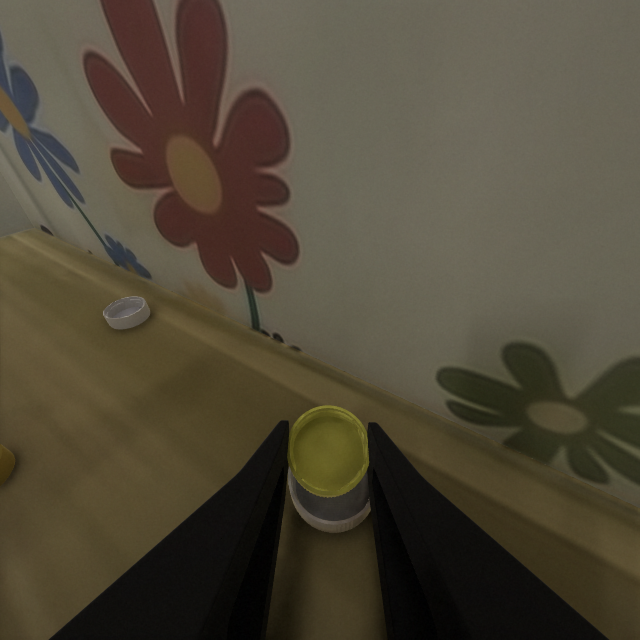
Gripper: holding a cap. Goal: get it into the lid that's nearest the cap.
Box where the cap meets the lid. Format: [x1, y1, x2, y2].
[230, 380, 460, 610]
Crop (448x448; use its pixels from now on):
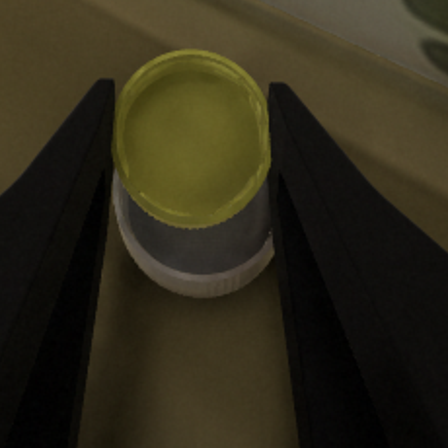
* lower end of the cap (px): [190, 142]
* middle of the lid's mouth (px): [200, 179]
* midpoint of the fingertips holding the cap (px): [191, 105]
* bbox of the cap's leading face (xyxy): [115, 66, 266, 229]
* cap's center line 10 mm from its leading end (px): [191, 130]
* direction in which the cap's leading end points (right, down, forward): [0.00, 0.58, 0.82]
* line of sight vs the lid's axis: 24 degrees
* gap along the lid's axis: 23.7 mm
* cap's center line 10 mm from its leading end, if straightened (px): [190, 115]
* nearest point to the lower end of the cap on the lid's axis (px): [200, 125]
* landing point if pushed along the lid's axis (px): [192, 194]

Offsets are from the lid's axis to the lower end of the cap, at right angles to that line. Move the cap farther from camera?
Yes

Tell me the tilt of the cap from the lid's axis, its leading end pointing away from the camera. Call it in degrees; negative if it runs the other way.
16

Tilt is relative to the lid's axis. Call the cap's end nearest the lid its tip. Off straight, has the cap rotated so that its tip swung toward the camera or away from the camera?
Away from the camera
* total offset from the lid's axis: 3.9 mm
